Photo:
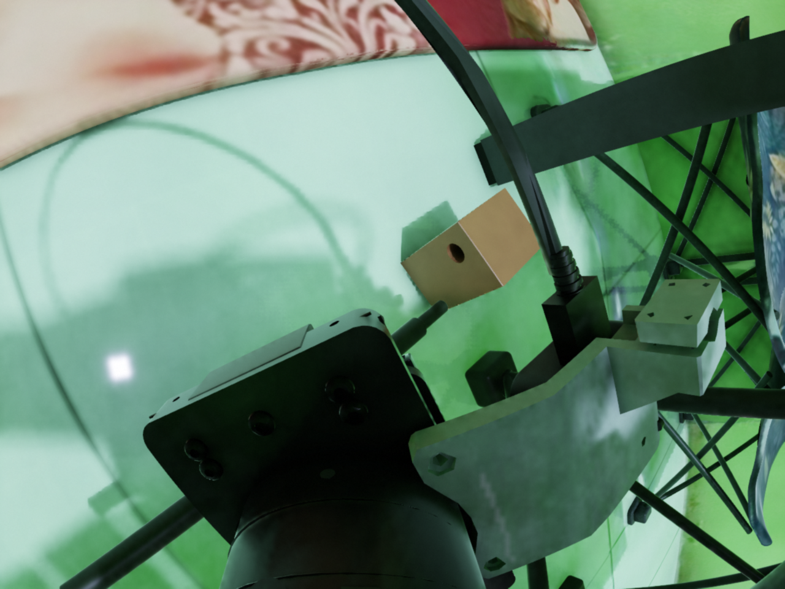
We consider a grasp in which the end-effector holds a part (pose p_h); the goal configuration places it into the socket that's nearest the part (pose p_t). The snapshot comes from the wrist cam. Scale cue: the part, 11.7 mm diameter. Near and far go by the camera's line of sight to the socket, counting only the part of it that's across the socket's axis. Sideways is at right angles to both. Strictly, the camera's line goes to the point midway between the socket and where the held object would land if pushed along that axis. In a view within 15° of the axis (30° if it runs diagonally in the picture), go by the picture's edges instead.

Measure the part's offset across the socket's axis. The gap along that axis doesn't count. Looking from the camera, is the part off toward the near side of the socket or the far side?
Far side
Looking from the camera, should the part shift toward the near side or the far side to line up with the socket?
Near side
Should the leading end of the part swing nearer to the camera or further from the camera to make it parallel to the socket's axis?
Nearer
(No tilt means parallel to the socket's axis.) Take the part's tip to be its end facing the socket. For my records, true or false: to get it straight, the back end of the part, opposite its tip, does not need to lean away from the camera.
False
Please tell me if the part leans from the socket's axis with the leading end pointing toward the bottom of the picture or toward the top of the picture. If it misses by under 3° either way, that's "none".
none
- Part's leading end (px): (443, 305)
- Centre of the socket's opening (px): (455, 253)
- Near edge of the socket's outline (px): (460, 248)
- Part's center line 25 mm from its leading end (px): (415, 328)
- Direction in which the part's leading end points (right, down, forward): [0.66, -0.48, 0.58]
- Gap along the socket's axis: 23 mm
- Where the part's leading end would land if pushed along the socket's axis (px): (466, 284)
